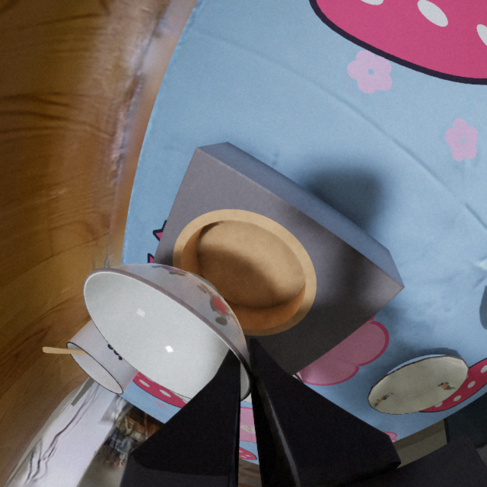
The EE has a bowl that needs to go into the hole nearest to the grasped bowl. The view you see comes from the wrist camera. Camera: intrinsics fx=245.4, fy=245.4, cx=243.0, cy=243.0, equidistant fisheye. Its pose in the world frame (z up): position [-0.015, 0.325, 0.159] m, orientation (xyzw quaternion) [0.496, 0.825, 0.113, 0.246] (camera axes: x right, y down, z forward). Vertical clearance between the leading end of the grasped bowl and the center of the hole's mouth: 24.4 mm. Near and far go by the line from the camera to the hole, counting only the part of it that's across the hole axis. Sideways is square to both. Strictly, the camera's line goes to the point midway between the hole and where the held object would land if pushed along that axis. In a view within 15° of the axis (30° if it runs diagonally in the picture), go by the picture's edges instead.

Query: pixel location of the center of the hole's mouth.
(238, 282)

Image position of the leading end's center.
(193, 300)

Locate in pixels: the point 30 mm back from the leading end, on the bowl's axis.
(164, 341)

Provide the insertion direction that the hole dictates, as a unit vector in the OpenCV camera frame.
[0.29, -0.43, 0.85]

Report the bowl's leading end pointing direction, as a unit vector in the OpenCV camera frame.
[0.32, -0.48, 0.81]

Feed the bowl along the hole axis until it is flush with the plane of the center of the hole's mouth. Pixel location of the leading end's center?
(211, 276)

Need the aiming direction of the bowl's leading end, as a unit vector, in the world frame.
[-0.07, 0.00, -1.00]

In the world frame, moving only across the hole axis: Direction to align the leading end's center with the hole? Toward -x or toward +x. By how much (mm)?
-x, 6.8 mm

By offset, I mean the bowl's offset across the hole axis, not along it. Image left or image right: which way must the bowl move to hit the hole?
Image right

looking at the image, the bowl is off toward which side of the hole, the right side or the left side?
the left side

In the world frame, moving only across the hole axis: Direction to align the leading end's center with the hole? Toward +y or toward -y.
+y

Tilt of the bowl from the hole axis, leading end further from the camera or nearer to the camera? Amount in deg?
Nearer, 4°

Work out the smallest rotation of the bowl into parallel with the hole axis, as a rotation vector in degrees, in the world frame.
[0, -4, 0]
